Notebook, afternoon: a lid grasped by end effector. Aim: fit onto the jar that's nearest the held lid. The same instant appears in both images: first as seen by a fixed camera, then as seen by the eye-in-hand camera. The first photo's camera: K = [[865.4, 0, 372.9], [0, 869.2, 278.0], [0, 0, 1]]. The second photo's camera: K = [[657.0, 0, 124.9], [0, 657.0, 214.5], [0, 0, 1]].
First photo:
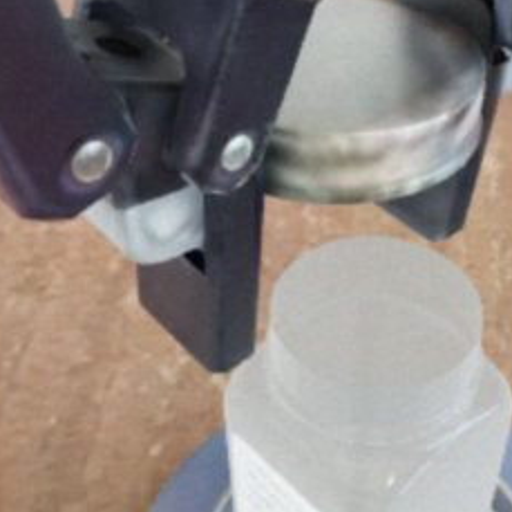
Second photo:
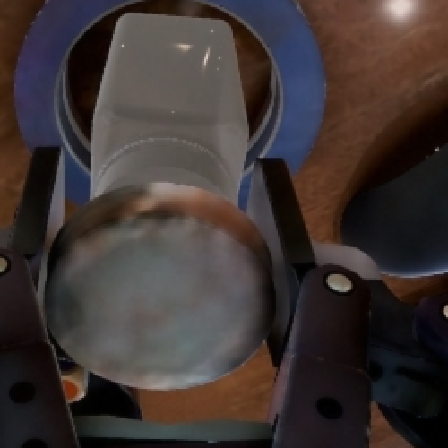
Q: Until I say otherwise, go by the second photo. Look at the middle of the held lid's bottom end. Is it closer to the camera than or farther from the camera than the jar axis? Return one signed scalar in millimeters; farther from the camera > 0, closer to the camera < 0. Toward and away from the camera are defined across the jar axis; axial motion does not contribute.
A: -11.3
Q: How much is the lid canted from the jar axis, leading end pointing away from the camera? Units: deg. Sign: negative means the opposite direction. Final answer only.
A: 1
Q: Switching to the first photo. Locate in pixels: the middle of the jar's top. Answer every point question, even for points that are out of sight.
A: [377, 305]
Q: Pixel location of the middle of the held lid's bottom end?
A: [331, 116]
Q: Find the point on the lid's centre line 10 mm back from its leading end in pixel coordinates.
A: [333, 55]
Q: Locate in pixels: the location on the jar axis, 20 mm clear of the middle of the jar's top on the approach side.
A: [384, 212]
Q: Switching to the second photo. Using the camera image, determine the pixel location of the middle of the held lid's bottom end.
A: [158, 276]
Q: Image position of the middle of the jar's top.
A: [162, 229]
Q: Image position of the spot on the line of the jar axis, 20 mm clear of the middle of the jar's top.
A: [160, 280]
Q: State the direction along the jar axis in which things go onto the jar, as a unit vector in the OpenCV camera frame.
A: [0.07, -0.57, 0.82]
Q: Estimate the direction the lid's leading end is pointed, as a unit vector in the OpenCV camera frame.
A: [0.06, -0.56, 0.83]
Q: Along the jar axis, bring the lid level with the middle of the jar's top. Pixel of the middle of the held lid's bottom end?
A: [162, 191]
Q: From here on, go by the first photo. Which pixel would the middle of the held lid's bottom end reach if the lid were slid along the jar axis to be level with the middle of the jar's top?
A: [327, 274]
